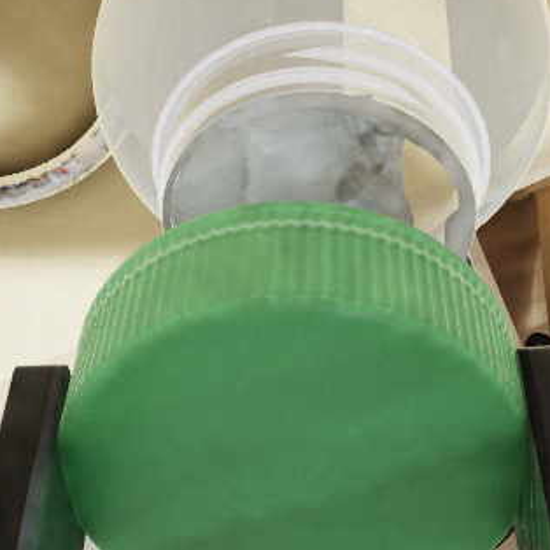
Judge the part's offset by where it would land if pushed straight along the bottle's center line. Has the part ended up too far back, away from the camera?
No
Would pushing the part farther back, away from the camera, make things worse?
No
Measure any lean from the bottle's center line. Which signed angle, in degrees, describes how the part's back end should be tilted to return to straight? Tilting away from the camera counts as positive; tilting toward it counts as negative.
+6°
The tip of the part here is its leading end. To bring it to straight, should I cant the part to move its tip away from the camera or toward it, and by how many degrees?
Tip toward the camera, 6°
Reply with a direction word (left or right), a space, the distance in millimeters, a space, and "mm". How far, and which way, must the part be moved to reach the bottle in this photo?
right 2.4 mm
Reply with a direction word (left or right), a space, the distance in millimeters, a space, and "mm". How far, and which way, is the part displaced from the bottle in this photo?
left 2.4 mm
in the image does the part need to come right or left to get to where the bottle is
right
